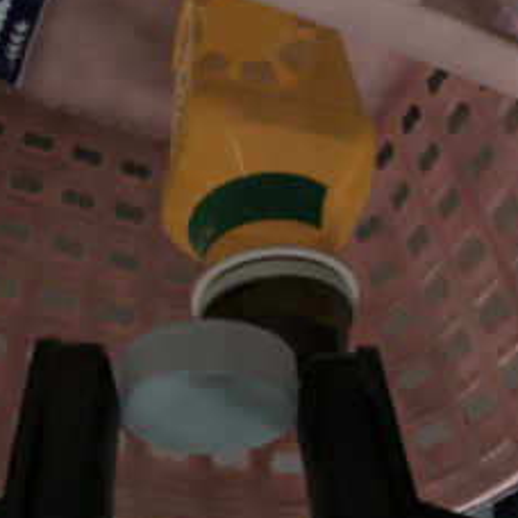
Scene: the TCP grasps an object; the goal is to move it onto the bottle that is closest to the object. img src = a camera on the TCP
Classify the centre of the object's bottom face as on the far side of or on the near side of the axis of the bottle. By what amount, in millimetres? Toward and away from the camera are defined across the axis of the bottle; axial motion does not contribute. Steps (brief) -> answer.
Leading end at [207, 369], bottle at [280, 352]
Gap along the axis ≈ 8.6 mm
Pushed straight on, it lands at [207, 337]
Its miss has a component of 18.7 px to the near side
Scale that way ≈ 2.3 px/mm
Offset = 18.7 / 2.3 = 8.1 mm
Answer: 8.1 mm to the near side
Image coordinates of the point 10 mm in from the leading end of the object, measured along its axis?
[208, 407]
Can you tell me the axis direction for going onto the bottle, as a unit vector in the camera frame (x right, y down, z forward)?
[-0.05, -0.60, 0.80]
